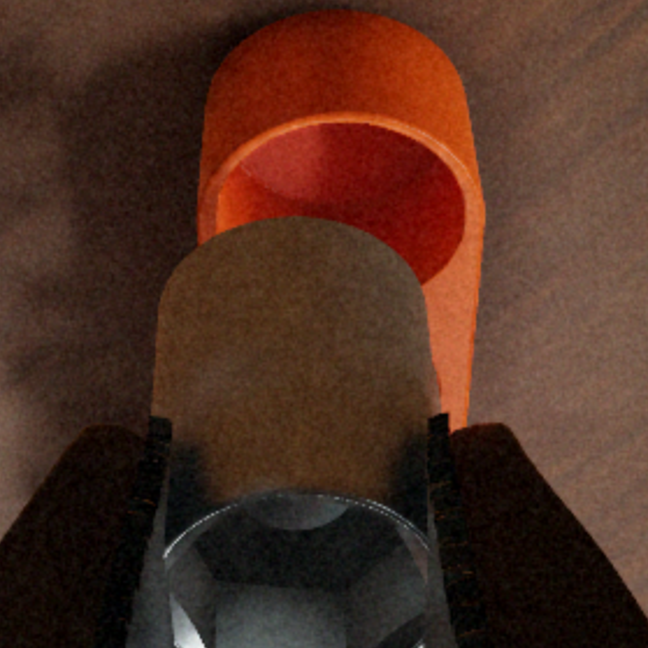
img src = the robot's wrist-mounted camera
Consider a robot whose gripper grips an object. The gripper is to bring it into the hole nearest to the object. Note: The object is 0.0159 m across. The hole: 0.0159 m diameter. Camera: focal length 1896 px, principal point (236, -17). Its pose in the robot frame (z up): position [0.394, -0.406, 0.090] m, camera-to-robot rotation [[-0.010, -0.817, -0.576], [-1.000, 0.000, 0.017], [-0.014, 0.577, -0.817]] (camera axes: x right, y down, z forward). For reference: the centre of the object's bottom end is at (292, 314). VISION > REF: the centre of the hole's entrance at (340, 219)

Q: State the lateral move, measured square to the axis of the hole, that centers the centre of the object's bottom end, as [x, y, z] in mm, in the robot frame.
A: [-2.9, -3.3, 0.0]
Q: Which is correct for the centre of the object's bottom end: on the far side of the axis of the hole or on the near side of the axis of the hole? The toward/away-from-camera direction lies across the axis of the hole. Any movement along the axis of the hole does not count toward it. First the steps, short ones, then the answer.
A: Leading end at (292, 314), hole at (340, 219)
Gap along the axis ≈ 11.5 mm
Pushed straight in, it lands at (290, 185)
Its miss has a component of 35.0 px to the near side
Scale that way ≈ 11.65 px/mm
Offset = 35.0 / 11.65 = 3.0 mm
So: Near side
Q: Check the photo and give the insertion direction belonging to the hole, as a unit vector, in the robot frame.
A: [0.00, 0.00, -1.00]
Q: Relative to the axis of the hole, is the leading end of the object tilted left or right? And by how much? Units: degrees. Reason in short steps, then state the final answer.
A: Leading end at (292, 314)
20 mm back along its center line: (300, 587)
If it were straight, that would be at (296, 599)
The difference has a component of 5.1 px right
At about 19.89 px/mm, that's 5.1 / 19.89 = 0.3 mm
Its rear end leans asin(0.3 / 20) = 1° that way, so its leading end points left
So: Left, 1°
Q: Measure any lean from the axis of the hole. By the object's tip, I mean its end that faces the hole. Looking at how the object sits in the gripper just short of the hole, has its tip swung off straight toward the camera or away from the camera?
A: Its tip has swung 3° away from the camera.
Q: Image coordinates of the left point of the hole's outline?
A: (216, 222)
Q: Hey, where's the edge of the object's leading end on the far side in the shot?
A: (296, 411)
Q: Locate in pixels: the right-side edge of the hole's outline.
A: (464, 216)
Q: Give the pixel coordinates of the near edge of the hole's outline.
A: (338, 123)
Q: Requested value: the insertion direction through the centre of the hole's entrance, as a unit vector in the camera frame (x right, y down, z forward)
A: [0.01, -0.58, 0.82]
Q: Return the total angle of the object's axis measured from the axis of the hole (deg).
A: 3°
